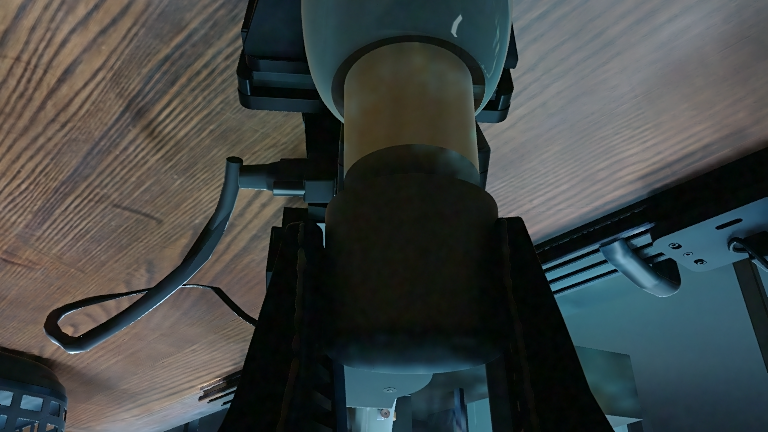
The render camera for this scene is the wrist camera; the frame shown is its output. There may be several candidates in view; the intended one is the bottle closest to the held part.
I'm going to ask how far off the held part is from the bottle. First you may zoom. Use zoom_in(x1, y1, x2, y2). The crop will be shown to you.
zoom_in(190, 42, 580, 432)
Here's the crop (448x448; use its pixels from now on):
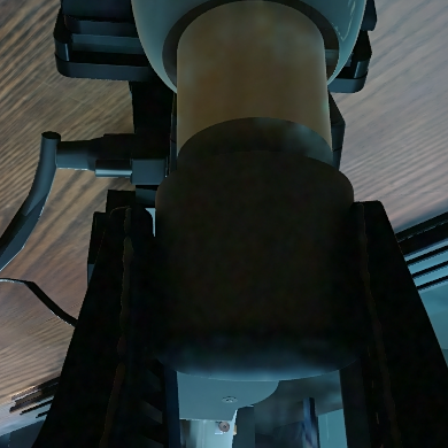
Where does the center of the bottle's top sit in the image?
x=254, y=169
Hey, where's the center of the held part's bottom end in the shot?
x=254, y=200
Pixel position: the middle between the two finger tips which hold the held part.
x=254, y=221
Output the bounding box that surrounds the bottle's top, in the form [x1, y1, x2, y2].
[177, 123, 332, 208]
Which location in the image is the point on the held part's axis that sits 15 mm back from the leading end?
x=256, y=287
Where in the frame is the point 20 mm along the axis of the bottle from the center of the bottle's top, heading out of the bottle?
x=258, y=278
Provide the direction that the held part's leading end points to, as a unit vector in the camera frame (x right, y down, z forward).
[0.00, -0.90, 0.44]
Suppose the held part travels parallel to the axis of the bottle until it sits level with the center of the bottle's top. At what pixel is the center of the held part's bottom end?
x=253, y=170
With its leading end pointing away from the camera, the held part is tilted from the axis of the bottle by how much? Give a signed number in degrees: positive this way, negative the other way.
-4.4
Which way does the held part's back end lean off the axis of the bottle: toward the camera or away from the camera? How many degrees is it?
Away, 4.4°
